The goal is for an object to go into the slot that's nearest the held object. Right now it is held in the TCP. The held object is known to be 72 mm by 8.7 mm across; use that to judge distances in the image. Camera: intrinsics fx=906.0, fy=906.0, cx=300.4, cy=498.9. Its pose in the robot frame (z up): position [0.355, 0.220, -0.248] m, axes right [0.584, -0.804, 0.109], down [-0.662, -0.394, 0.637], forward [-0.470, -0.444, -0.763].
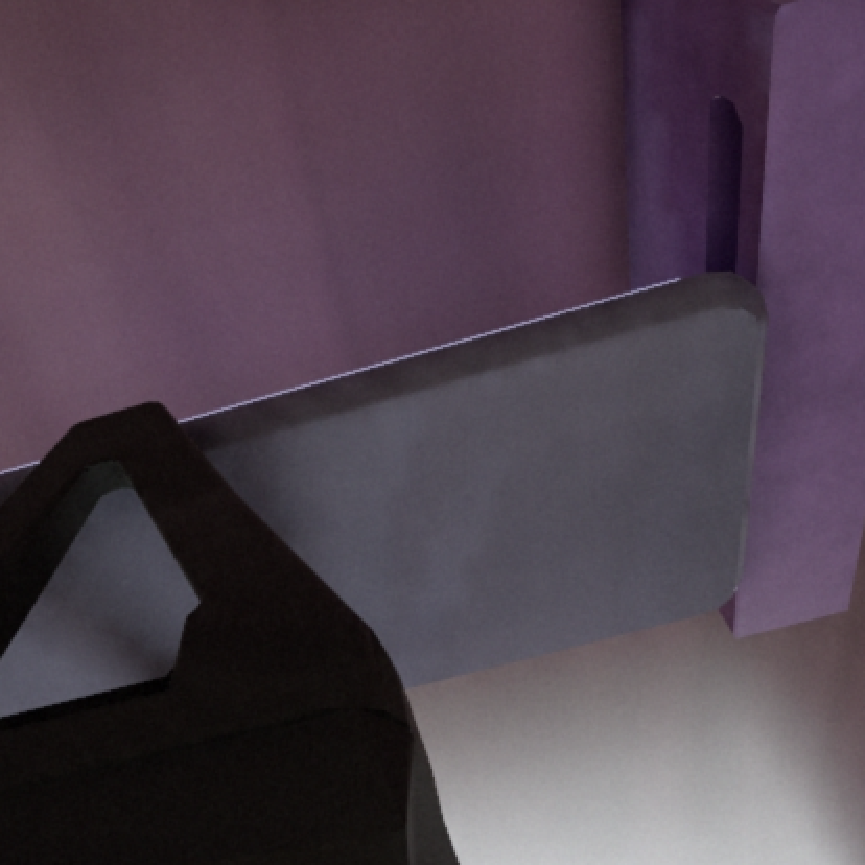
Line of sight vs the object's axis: 69°

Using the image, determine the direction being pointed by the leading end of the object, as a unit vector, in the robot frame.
[0.78, -0.63, 0.01]
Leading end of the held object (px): (748, 455)
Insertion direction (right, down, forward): [0.96, -0.27, -0.09]

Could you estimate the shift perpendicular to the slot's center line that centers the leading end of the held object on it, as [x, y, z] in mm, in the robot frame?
[10.5, 13.1, -14.2]
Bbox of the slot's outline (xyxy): [701, 95, 741, 495]
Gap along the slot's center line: 1.0 mm
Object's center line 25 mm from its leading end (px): (597, 495)
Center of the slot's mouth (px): (718, 324)

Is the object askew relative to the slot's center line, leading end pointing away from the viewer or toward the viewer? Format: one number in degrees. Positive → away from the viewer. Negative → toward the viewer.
0
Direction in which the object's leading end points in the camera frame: [0.96, -0.26, -0.09]
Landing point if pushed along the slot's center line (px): (754, 453)

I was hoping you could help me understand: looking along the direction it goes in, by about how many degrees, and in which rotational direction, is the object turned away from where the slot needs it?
2° clockwise

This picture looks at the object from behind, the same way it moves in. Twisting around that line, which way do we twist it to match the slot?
Counterclockwise.

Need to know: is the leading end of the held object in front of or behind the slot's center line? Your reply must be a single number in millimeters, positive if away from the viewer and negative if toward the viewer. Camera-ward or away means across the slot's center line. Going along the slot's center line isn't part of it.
0.2
